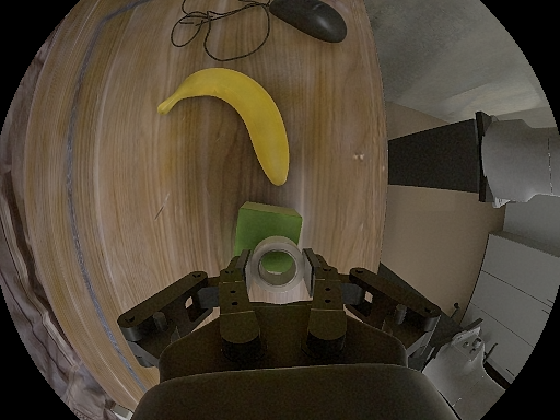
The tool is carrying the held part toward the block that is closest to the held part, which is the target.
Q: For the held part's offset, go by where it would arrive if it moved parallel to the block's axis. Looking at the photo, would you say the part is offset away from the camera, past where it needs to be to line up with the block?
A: Yes
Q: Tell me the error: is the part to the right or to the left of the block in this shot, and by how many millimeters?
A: To the right, 7.9 millimeters
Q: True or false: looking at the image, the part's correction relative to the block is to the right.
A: False
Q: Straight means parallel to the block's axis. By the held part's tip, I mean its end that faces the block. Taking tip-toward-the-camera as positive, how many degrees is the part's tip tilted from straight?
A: -6 degrees
